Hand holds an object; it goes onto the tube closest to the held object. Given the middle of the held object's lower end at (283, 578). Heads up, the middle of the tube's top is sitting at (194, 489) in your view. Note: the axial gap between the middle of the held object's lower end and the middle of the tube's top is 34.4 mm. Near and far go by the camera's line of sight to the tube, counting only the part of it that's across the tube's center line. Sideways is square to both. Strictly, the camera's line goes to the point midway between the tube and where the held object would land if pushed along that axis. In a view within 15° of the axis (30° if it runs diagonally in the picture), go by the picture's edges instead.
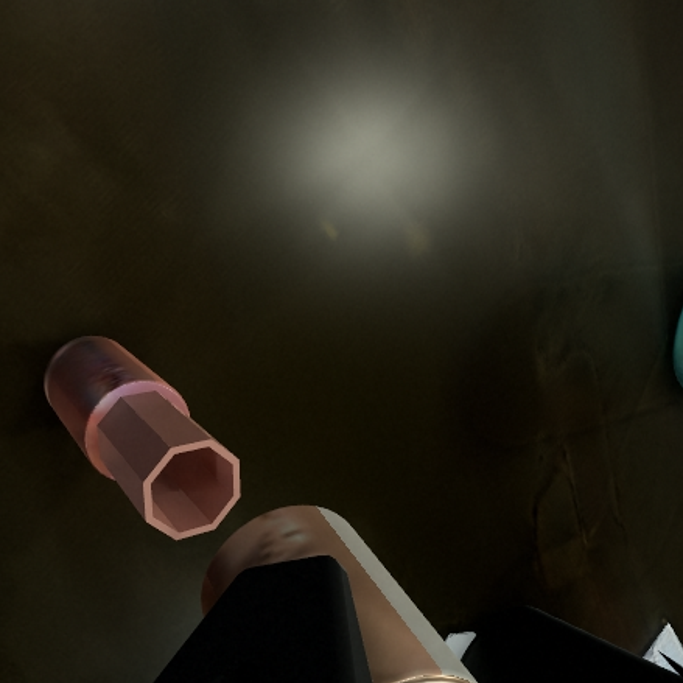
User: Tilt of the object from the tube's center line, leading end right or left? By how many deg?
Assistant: right, 9 degrees
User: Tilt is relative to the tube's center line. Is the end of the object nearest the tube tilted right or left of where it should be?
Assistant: right
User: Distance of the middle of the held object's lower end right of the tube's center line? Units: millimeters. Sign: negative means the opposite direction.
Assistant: 0.7
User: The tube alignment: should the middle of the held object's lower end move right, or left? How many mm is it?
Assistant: left, 0.7 mm
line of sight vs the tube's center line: 34 degrees
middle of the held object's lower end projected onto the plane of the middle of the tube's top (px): (196, 487)
